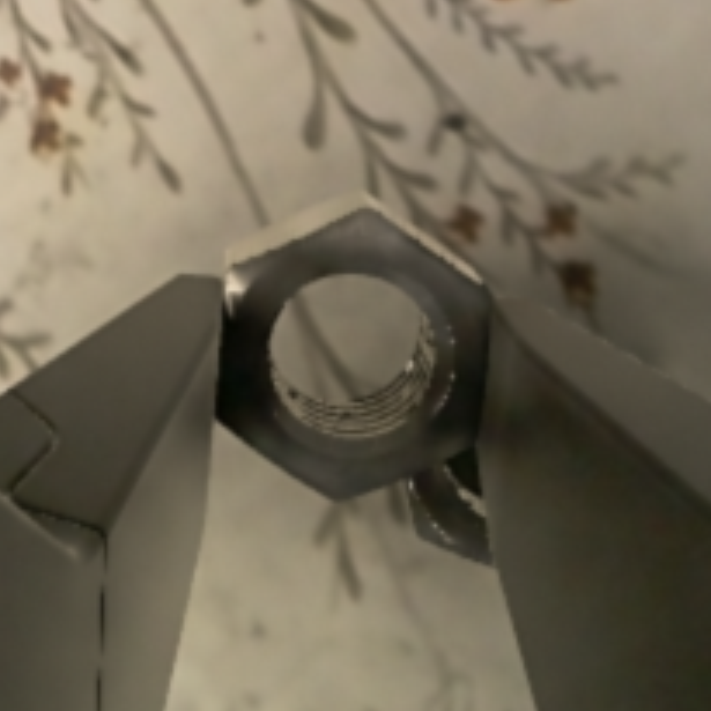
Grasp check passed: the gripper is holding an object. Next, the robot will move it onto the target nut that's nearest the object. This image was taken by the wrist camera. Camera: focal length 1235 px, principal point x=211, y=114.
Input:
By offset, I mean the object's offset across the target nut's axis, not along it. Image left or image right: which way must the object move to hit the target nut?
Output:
Image right

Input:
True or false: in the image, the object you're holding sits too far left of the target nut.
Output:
True

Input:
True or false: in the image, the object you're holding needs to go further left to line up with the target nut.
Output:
False

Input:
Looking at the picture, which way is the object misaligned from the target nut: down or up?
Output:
Up

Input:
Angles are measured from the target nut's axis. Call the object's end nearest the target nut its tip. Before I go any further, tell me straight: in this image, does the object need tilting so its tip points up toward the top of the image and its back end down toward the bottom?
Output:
No

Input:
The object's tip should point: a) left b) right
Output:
b

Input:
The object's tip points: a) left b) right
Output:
a

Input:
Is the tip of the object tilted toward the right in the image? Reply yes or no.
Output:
no
